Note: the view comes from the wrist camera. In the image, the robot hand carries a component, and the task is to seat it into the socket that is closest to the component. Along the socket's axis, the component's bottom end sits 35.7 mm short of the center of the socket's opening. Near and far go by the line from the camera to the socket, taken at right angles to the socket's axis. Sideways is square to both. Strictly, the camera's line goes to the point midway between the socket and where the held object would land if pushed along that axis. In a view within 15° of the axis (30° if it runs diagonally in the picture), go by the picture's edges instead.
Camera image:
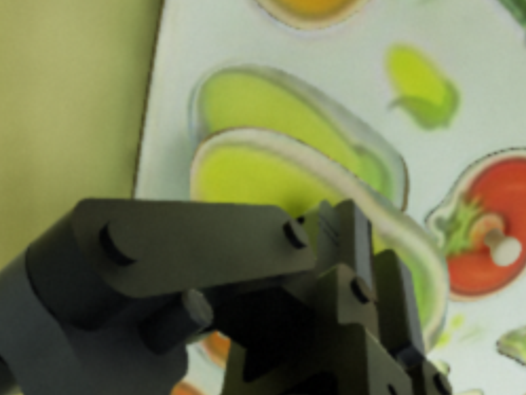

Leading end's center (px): (319, 260)
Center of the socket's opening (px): (304, 176)
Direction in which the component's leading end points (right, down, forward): [-0.19, -0.40, 0.90]
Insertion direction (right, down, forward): [-0.31, -0.55, 0.77]
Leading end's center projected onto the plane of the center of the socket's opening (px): (281, 192)
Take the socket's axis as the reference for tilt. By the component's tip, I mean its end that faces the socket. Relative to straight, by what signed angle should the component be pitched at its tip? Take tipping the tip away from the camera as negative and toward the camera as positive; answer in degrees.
+13.3°
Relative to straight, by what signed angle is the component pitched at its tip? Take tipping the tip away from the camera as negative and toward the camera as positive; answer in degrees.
-13.3°
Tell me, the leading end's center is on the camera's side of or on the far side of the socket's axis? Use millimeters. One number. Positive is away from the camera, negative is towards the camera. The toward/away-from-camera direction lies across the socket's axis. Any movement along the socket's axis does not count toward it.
0
